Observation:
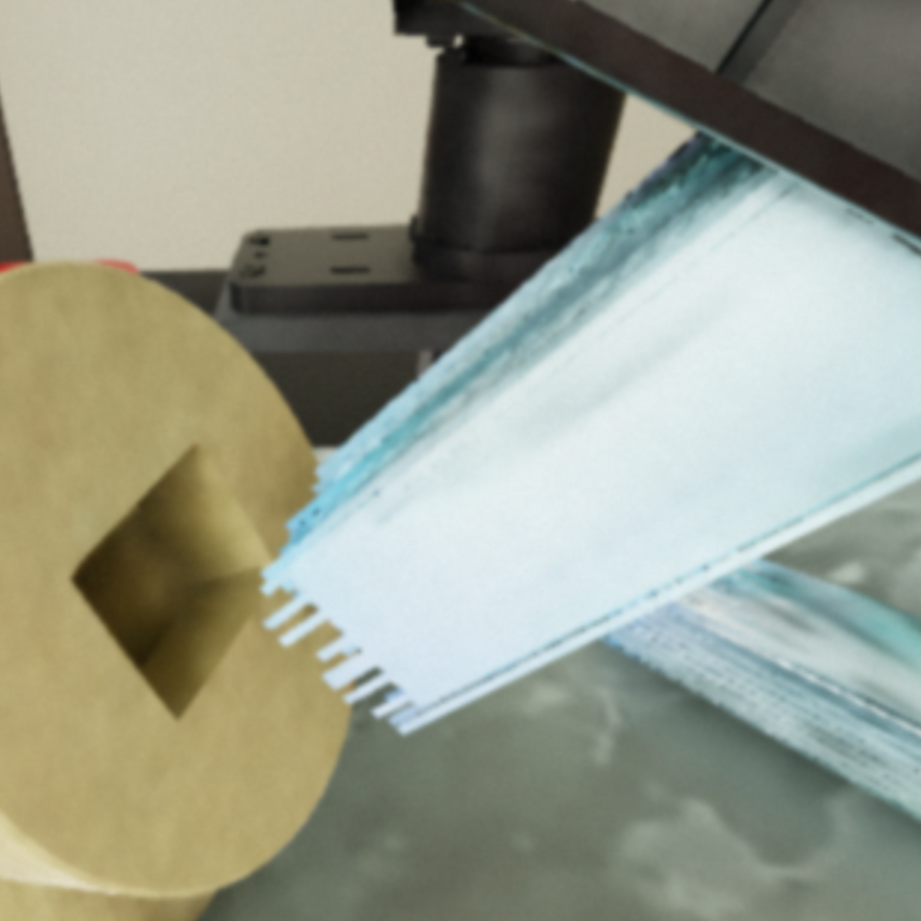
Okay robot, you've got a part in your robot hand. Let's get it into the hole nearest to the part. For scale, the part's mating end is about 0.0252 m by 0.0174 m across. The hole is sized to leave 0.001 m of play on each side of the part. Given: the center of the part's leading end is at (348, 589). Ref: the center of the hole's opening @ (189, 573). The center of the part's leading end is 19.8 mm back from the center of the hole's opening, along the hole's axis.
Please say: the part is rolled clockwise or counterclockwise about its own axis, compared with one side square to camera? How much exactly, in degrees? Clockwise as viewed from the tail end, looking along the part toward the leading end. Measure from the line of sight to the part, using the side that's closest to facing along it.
counterclockwise, 19°
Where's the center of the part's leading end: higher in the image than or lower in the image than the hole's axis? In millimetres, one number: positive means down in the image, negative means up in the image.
5.6
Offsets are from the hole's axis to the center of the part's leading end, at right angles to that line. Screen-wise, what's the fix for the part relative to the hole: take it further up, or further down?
Take it further up on the screen.
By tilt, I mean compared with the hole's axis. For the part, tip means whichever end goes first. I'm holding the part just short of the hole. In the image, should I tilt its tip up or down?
Up
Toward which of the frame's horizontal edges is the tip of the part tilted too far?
Toward the bottom edge
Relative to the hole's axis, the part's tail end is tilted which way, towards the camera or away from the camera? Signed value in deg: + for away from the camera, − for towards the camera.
0
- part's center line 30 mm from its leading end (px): (683, 352)
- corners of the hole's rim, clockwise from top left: (197, 438), (280, 570), (179, 724), (65, 578)
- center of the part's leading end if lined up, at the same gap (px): (340, 528)
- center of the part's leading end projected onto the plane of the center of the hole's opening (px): (195, 625)
